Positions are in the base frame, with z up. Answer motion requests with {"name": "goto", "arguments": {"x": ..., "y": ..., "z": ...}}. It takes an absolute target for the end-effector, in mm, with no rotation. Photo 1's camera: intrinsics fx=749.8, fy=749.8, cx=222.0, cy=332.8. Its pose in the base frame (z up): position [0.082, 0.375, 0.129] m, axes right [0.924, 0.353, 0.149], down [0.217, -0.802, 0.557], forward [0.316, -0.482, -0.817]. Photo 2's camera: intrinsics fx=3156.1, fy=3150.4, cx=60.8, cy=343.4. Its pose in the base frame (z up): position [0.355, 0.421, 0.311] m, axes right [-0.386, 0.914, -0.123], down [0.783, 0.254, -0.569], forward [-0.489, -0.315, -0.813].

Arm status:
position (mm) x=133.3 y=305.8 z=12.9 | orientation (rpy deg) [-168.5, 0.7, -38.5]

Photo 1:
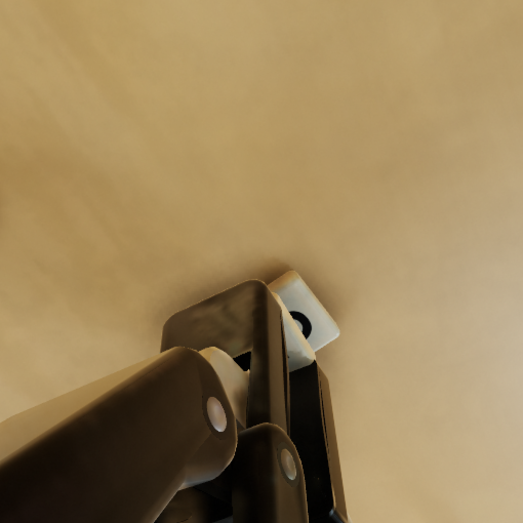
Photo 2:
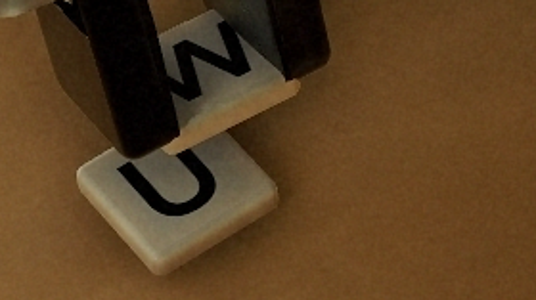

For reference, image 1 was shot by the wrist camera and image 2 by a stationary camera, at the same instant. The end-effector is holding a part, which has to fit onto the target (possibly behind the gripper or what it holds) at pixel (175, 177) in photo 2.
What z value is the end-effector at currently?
12.9
